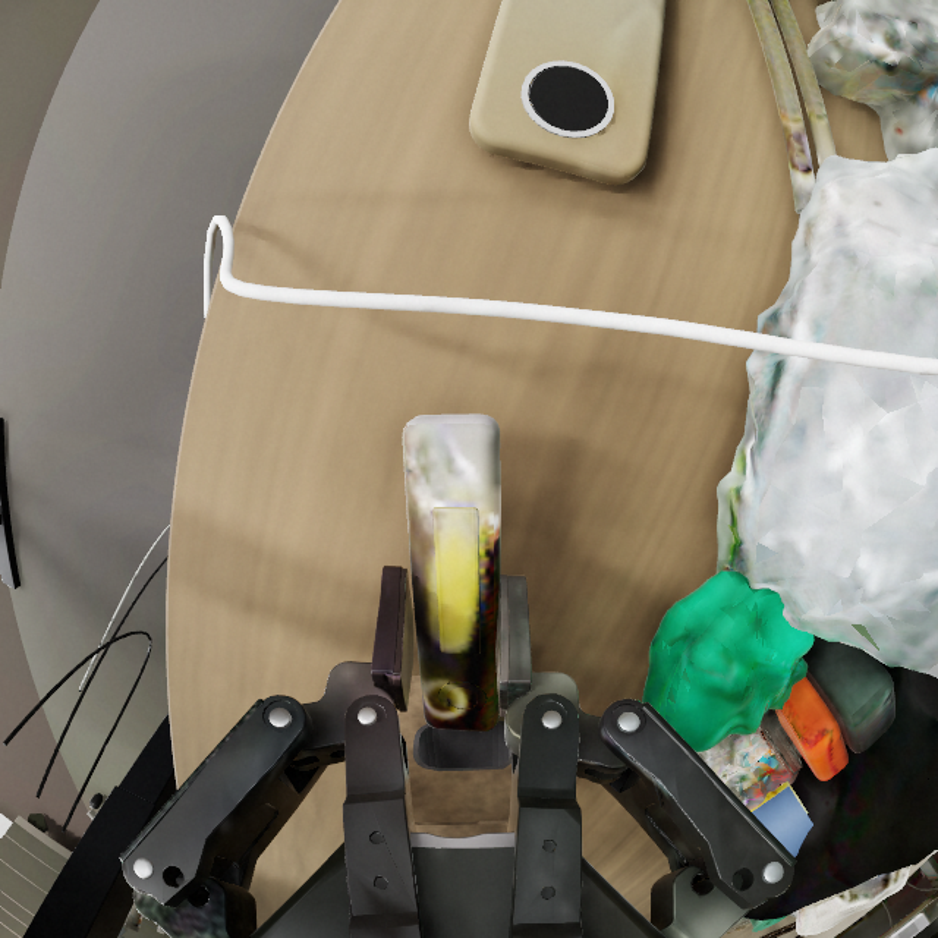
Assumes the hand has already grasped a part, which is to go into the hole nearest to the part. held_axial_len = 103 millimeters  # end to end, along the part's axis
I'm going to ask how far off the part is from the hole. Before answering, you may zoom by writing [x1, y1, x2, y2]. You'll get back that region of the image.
[270, 450, 650, 830]
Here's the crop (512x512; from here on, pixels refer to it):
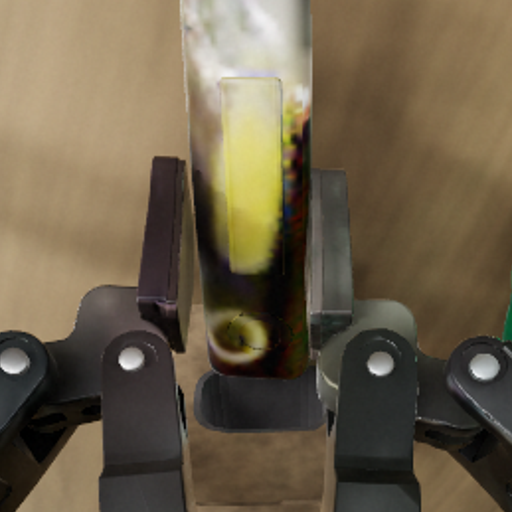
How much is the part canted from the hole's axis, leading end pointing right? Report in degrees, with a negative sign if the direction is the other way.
-1
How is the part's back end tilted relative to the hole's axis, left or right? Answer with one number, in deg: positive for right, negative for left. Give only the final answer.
1
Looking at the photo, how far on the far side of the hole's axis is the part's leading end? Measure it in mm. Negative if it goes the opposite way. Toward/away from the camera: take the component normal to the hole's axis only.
9.2
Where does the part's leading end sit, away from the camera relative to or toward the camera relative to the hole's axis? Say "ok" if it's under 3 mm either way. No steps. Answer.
Away
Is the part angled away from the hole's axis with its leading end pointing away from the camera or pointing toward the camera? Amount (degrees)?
1° toward
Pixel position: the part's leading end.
x=260, y=366
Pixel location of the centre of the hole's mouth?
x=263, y=397
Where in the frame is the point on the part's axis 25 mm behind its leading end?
x=256, y=291
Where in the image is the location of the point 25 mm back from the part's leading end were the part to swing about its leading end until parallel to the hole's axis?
x=255, y=292
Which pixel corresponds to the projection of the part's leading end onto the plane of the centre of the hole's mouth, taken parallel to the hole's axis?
x=260, y=372
